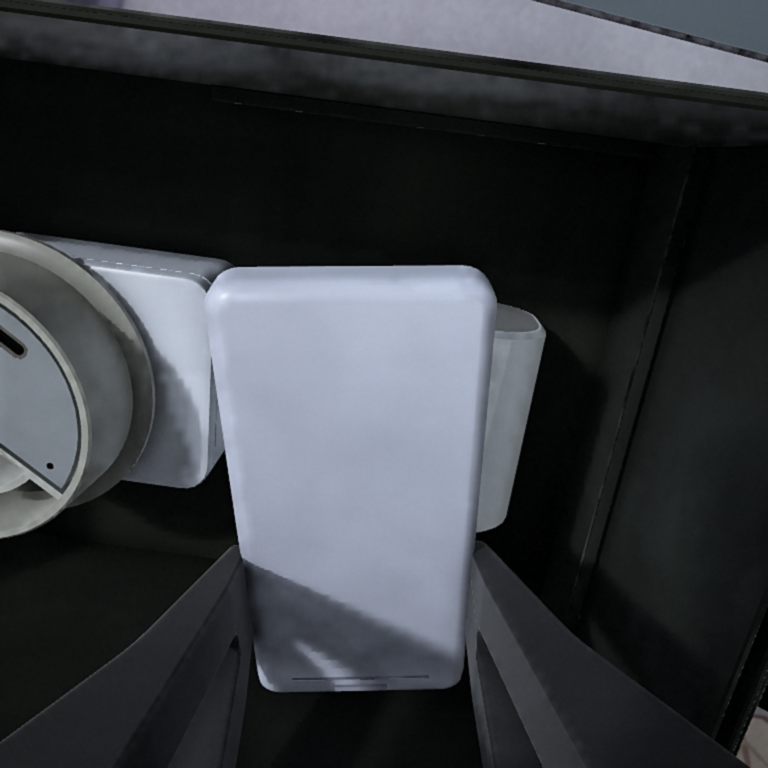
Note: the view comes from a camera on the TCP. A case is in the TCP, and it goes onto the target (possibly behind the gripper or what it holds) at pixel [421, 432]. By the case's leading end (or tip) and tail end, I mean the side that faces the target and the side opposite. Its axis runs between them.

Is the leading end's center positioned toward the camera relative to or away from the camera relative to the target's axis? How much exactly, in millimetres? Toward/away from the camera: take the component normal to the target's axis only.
away, 6.6 mm
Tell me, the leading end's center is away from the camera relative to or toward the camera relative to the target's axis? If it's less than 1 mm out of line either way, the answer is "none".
away
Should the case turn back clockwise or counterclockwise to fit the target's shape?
clockwise
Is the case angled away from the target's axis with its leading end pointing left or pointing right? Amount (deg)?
left, 5 degrees
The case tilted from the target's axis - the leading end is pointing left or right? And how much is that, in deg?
left, 5 degrees
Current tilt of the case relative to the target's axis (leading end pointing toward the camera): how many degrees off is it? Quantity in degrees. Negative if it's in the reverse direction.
9
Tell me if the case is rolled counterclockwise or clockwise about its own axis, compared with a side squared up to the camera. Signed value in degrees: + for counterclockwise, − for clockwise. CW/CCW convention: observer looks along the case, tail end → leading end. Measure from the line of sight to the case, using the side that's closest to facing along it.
2
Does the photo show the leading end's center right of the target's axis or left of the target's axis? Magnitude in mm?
left, 10.1 mm
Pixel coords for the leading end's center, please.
(357, 501)
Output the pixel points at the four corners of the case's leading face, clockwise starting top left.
(207, 265), (493, 263), (458, 661), (263, 665)
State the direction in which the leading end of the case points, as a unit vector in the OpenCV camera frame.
[-0.02, -0.49, 0.87]
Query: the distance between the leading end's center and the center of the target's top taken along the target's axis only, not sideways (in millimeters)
16.2 mm
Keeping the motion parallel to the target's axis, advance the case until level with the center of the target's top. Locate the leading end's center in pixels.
(365, 458)
